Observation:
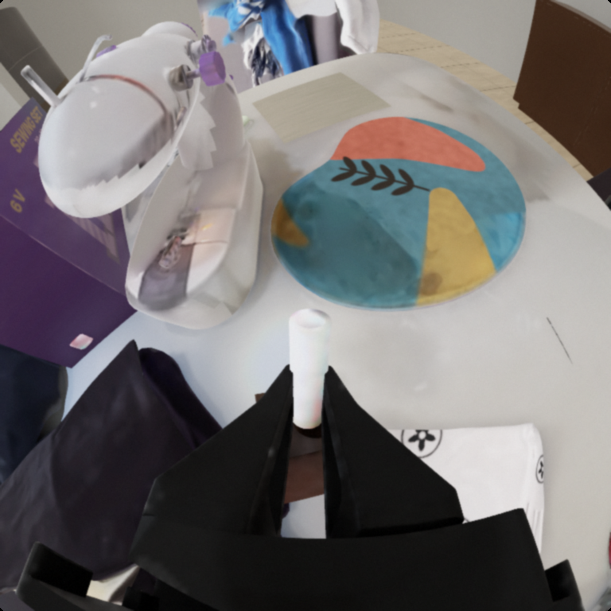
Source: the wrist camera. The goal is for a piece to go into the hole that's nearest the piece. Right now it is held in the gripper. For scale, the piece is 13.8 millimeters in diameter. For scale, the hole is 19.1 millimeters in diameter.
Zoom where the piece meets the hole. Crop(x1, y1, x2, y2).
crop(200, 300, 370, 470)
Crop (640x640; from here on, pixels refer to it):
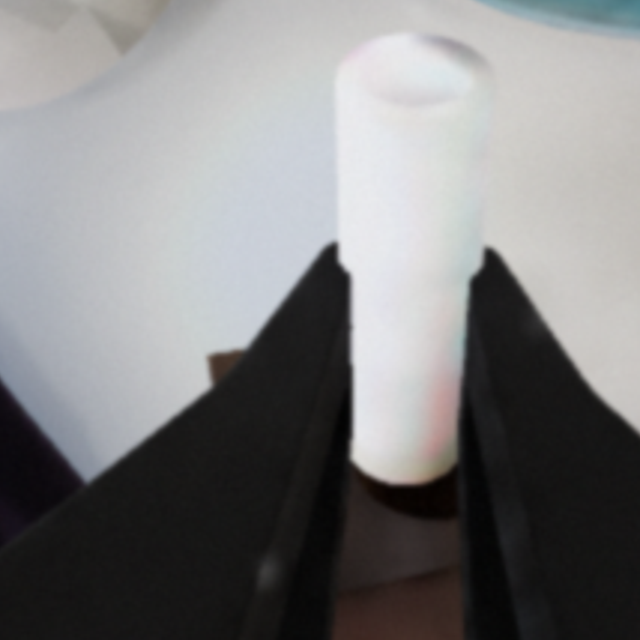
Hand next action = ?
Swing the piece's rear end 5 degrees further from the camera, pivoting on its leading end. Shift the piece 4 mm to the right. Then guide it straight in.
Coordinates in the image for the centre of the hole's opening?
(437, 457)
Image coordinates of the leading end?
(405, 439)
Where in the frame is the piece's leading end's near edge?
(404, 487)
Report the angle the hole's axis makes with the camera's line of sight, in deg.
43
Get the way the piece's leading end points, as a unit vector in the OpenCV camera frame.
[-0.02, 0.87, 0.50]
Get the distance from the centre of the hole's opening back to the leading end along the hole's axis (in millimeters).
3
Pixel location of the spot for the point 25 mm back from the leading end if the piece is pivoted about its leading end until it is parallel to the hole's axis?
(403, 269)
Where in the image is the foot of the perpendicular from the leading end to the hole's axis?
(437, 440)
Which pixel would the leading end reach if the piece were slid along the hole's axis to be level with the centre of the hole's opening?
(405, 455)
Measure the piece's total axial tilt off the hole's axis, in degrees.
5
